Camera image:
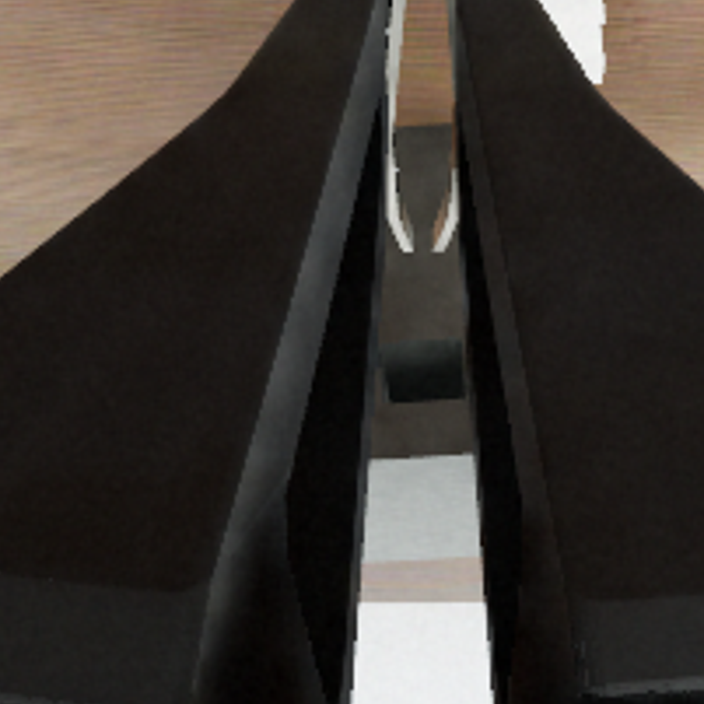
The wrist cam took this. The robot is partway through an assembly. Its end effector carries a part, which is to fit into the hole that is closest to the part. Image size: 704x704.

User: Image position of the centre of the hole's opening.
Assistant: [421, 370]

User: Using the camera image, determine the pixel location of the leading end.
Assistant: [422, 241]

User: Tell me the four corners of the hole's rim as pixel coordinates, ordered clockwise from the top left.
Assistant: [378, 342], [460, 337], [465, 398], [381, 404]

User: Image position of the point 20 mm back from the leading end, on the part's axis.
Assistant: [423, 139]

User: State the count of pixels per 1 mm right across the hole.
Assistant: 7.9

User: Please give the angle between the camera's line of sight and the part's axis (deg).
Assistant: 29°

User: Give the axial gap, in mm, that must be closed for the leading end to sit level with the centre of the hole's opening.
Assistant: 37 mm

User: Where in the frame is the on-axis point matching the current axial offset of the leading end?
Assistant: [402, 228]

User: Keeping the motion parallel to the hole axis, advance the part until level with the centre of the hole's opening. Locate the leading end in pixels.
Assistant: [438, 381]

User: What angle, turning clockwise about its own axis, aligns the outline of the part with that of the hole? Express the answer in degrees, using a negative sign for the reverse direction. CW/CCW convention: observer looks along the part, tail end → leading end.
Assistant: -2

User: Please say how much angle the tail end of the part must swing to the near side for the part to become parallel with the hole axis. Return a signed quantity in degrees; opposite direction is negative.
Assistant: -2

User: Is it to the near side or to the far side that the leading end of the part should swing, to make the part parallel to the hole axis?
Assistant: near side

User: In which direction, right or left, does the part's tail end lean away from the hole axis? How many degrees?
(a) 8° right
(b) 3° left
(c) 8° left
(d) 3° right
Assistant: d

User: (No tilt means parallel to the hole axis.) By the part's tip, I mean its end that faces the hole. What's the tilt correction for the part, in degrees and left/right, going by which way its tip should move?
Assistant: 3° right

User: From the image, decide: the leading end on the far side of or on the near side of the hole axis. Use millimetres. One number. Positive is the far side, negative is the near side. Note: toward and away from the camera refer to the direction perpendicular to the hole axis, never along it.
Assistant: -2

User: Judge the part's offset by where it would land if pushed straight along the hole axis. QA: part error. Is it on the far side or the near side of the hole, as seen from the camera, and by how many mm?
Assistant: Near side, 2 mm
